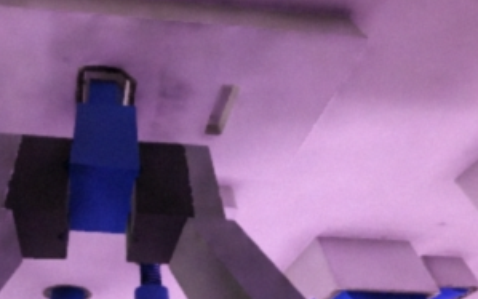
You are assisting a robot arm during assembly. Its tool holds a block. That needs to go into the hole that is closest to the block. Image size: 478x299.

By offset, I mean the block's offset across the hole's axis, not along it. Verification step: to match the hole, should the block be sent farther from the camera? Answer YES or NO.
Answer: YES

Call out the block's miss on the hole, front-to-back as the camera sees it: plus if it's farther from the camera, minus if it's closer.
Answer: -1.8 mm

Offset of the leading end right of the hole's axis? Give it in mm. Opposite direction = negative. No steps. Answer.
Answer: -0.1

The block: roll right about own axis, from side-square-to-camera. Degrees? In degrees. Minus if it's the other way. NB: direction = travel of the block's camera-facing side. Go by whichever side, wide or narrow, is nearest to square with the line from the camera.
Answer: 2
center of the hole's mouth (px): (104, 105)
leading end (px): (104, 106)
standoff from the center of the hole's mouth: 2.4 mm
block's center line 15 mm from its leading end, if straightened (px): (101, 155)
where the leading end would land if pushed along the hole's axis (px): (104, 99)
